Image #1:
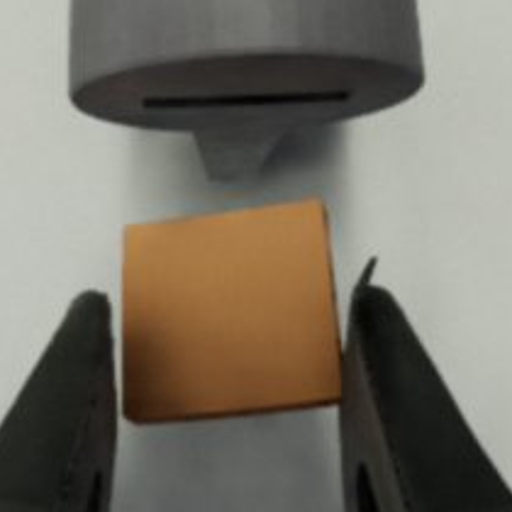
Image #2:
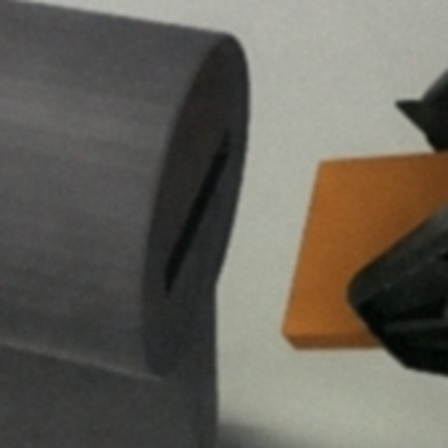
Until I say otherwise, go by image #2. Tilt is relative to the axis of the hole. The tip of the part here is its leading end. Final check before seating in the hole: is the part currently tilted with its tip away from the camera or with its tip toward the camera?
It is tilted with its tip 16° away from the camera.

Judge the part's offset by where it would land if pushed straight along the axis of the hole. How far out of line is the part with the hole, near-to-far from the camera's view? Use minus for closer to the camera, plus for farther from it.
-2.2 mm

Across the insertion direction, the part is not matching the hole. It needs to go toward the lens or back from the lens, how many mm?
Back from the lens, 2.2 mm.

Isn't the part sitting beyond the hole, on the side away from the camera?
No

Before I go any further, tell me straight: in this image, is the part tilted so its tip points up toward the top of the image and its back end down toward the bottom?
No

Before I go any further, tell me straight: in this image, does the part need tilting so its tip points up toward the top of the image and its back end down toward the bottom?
Yes

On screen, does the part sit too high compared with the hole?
No

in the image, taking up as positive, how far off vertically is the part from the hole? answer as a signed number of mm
-2.9 mm

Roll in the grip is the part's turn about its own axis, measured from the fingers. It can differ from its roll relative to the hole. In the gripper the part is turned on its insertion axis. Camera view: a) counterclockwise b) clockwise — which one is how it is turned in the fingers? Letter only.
a

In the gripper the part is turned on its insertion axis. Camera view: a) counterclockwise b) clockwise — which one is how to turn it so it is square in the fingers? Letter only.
b

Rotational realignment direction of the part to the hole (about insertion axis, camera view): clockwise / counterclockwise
clockwise
